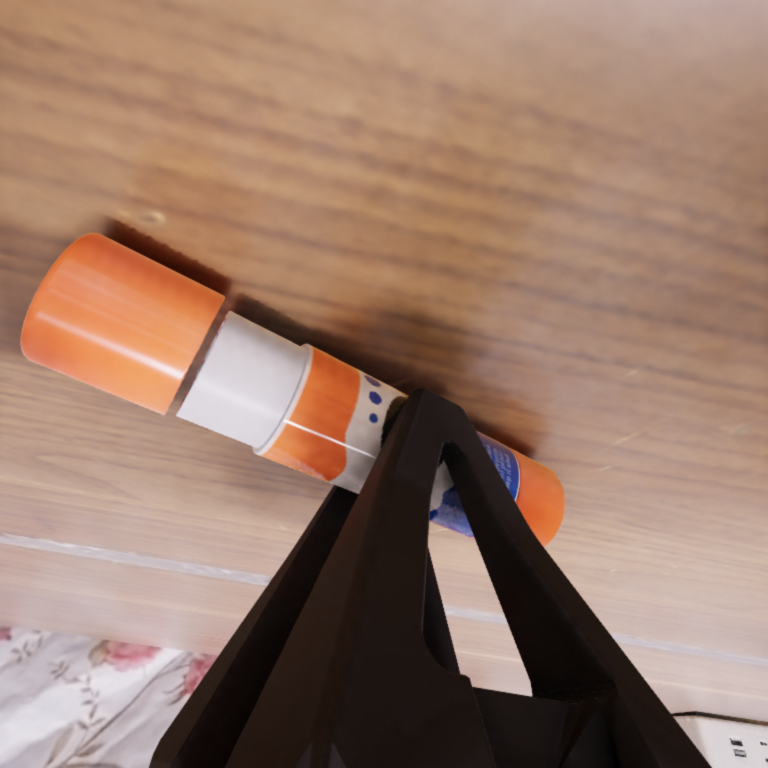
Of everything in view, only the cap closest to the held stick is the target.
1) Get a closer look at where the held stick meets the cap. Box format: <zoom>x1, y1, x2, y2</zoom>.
<zoom>80, 170, 540, 630</zoom>
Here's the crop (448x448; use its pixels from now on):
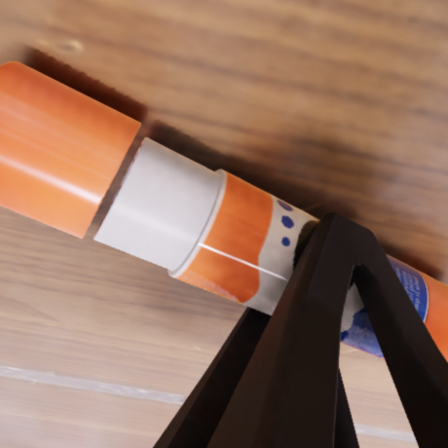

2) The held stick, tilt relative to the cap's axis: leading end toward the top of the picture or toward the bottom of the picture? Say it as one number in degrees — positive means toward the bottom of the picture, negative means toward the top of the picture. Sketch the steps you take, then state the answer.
Leading end at (119, 187)
50 mm back along its center line: (309, 272)
If it were straight, that would be at (309, 272)
The difference has a component of 0.3 px toward the bottom of the picture
At about 3.91 px/mm, that's 0.3 / 3.91 = 0.1 mm
Its rear end leans asin(0.1 / 50) = 0° that way
Answer: 0

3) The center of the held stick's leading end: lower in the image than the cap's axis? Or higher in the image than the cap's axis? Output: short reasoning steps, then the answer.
Leading end at (119, 187), cap at (112, 180)
Gap along the axis ≈ 1.9 mm
Pushed straight in, it lands at (110, 183)
Its miss has a component of 3.5 px toward the bottom of the picture
Scale that way ≈ 4.74 px/mm
Offset = 3.5 / 4.74 = 0.7 mm
Answer: lower

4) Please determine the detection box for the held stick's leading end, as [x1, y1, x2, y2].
[93, 136, 145, 239]

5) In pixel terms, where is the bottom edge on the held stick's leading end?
(93, 238)

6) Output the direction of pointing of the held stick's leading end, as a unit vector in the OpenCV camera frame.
[-0.82, -0.42, -0.38]

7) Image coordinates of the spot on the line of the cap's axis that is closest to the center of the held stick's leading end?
(121, 183)
